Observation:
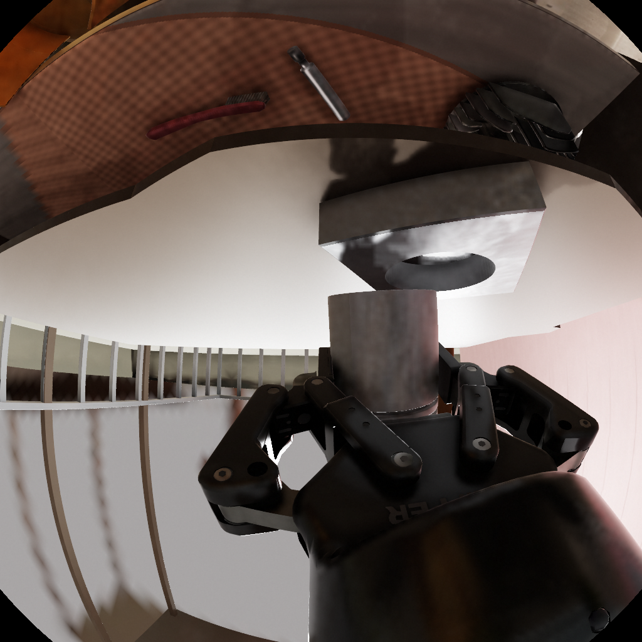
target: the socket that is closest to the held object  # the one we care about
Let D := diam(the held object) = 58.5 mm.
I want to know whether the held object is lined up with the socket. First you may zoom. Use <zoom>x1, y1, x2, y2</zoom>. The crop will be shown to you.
<zoom>220, 170, 550, 500</zoom>
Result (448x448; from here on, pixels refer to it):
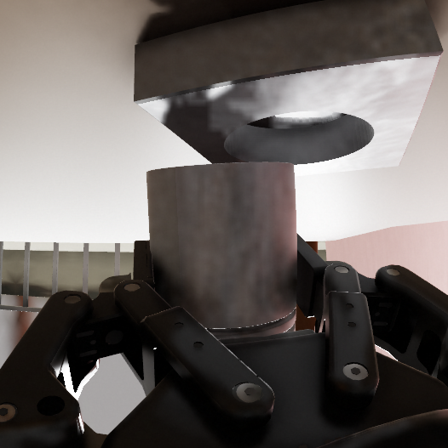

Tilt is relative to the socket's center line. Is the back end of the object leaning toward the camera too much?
No

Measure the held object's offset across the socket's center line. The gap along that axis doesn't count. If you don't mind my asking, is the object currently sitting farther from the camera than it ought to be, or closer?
farther

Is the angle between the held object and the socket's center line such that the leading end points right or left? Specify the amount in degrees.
0 degrees
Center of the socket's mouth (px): (299, 143)
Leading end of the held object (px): (220, 168)
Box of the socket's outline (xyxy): [224, 111, 374, 165]
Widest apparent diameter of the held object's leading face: 148 px
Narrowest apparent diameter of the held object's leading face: 8 px
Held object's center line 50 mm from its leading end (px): (224, 292)
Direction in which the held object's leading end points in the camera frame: [-0.05, -1.00, -0.03]
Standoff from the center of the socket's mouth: 7.7 mm
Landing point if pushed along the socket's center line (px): (219, 149)
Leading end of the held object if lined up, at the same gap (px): (301, 162)
